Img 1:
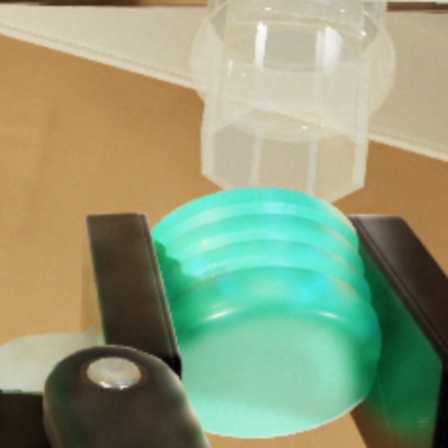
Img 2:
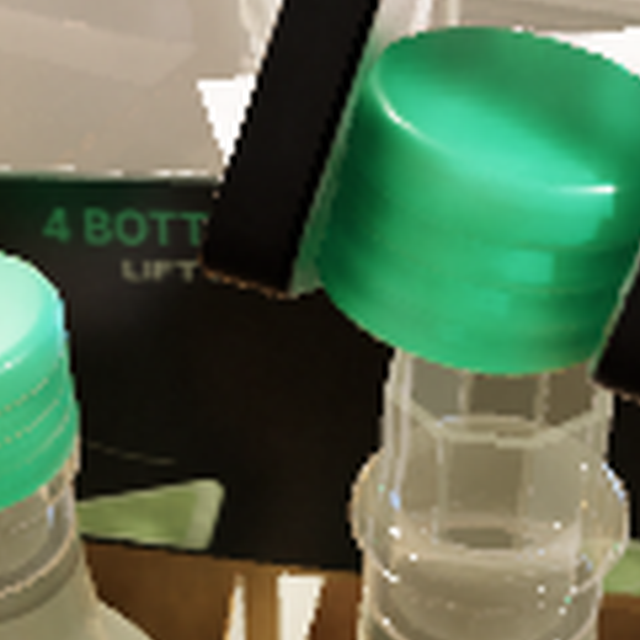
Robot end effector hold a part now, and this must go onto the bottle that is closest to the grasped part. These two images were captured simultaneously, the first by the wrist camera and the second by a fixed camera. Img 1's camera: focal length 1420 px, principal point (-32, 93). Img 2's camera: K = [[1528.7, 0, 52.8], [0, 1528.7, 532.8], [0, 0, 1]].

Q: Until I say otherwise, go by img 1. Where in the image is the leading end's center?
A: (245, 256)
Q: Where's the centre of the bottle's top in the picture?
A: (282, 158)
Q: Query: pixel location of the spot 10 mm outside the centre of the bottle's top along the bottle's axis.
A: (277, 223)
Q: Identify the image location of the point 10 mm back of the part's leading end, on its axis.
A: (257, 327)
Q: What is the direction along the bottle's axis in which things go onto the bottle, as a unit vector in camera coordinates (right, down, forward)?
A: [0.21, -0.71, 0.67]
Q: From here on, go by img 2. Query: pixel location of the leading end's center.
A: (465, 283)
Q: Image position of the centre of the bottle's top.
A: (500, 377)
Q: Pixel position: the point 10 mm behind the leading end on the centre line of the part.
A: (500, 177)
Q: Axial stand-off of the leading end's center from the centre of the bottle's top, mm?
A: 12.2 mm
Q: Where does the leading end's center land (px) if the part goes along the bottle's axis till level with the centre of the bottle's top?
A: (456, 400)
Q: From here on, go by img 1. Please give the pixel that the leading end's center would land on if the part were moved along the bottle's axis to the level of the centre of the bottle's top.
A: (253, 178)
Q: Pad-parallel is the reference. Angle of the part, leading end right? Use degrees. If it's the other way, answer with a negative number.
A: -0.6
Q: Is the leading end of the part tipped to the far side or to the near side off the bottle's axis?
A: Far side
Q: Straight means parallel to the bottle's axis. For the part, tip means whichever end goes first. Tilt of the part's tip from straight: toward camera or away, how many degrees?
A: Away, 1.7°
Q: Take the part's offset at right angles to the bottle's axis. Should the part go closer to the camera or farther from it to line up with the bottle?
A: Closer
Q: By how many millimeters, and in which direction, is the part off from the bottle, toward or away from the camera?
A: 4.1 mm away from the camera
